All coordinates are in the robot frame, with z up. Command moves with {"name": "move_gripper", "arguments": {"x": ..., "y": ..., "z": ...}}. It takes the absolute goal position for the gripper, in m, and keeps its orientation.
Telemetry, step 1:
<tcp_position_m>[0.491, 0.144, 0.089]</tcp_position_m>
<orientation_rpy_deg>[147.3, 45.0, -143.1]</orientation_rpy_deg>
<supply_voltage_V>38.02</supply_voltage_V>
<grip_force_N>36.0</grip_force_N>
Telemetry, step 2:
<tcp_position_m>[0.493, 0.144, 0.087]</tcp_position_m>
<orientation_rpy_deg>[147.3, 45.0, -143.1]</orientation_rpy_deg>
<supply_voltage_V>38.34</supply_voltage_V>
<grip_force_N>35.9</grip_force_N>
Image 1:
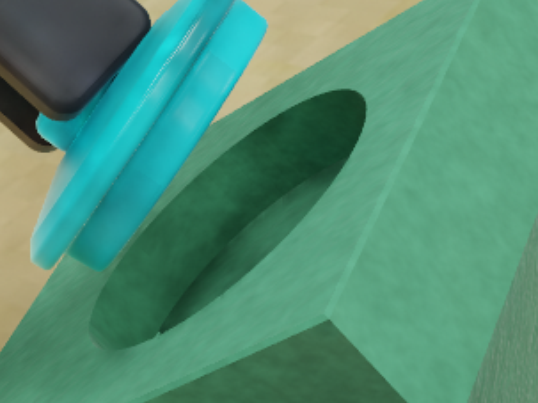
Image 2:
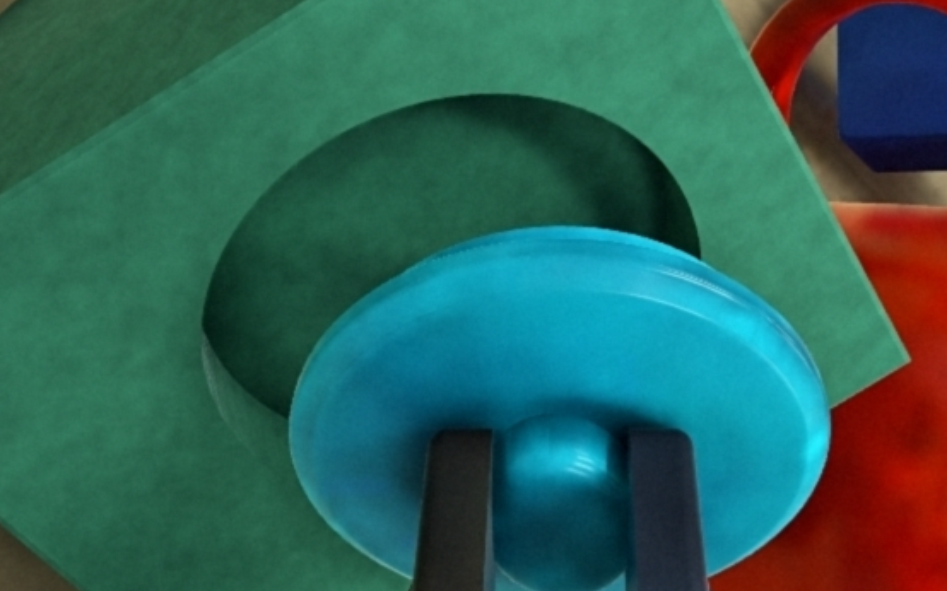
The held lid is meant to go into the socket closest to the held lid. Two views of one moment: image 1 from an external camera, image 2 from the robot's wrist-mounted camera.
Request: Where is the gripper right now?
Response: [0.493, 0.144, 0.087]
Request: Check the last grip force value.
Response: 35.9 N
